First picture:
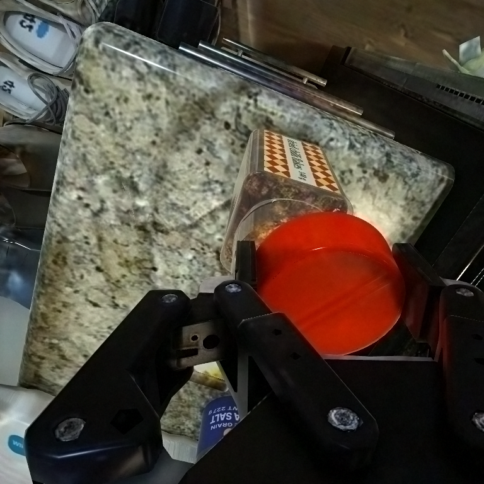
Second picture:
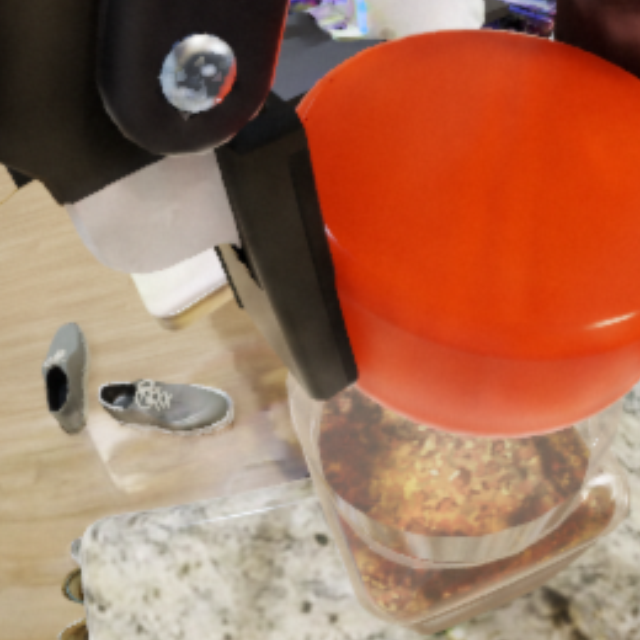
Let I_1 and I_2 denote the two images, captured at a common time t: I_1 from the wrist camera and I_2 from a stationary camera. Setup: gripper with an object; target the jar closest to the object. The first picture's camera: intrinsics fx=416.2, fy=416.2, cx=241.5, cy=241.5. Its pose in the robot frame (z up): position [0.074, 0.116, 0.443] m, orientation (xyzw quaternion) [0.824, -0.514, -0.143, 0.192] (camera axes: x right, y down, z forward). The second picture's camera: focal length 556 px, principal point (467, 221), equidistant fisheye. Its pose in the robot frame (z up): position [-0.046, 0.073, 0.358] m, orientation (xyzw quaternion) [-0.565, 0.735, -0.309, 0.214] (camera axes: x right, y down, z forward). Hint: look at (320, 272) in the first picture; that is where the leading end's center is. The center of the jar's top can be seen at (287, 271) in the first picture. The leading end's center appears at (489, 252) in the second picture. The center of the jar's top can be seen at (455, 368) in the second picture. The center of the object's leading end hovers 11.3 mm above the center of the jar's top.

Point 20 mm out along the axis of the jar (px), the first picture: (290, 297)
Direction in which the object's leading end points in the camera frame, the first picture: [0.01, -0.54, 0.84]
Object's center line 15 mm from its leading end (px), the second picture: (507, 179)
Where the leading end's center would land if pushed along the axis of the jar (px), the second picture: (485, 297)
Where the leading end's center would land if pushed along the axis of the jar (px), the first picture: (316, 258)
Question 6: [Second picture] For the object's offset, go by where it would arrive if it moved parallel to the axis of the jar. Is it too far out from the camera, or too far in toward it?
Too far out from the camera, 14 mm.
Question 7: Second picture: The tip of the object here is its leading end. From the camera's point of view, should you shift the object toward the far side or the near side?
The near side
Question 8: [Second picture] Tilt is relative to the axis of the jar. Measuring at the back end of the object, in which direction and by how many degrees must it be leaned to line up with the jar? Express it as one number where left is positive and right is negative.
+5°
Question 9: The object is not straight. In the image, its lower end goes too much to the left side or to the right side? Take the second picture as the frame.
left
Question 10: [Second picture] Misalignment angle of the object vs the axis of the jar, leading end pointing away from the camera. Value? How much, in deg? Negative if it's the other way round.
3
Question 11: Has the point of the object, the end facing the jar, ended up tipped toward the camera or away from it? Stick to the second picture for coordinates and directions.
Away from it
